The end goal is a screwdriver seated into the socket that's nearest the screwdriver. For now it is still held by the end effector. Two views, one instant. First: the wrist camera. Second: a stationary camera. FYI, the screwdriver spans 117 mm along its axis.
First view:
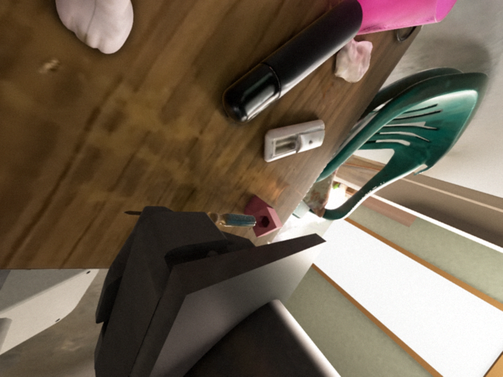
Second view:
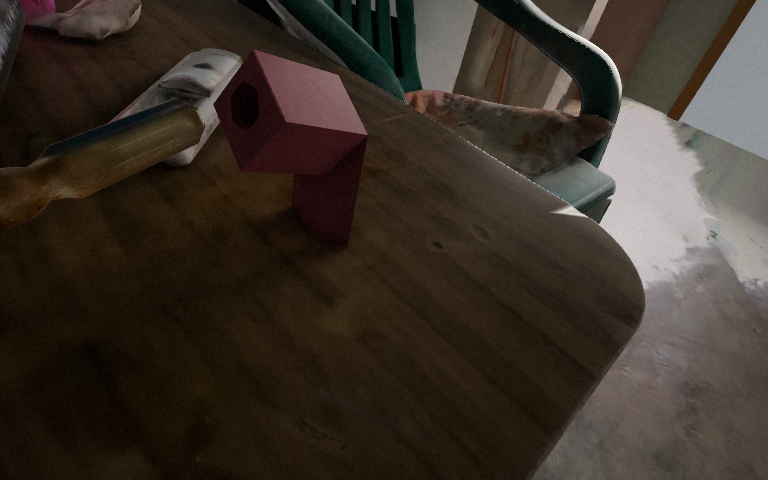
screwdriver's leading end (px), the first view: [253, 221]
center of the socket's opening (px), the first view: [263, 221]
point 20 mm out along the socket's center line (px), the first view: [257, 221]
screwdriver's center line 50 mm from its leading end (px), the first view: [213, 218]
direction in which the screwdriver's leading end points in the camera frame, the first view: [0.74, 0.18, 0.64]
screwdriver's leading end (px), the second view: [194, 117]
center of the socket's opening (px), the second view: [244, 106]
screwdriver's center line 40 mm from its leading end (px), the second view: [56, 176]
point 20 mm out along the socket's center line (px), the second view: [185, 95]
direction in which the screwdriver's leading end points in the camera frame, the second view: [0.54, -0.53, 0.66]
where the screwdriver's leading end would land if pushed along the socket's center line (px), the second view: [245, 125]
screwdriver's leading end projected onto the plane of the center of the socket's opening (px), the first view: [258, 221]

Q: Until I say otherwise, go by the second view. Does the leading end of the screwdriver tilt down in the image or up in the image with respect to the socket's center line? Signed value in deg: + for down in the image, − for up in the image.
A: -27

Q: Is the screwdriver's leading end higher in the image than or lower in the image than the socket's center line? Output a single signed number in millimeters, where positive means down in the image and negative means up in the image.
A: 5.9

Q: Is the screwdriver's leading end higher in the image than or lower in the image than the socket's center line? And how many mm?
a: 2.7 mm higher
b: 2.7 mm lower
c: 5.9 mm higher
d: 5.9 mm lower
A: d

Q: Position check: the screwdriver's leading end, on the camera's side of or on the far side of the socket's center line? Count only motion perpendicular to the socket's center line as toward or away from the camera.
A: camera's side

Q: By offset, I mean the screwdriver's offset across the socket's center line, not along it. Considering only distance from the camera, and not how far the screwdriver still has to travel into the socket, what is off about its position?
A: It is too close to the camera

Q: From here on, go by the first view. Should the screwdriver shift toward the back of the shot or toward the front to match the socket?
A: Toward the front
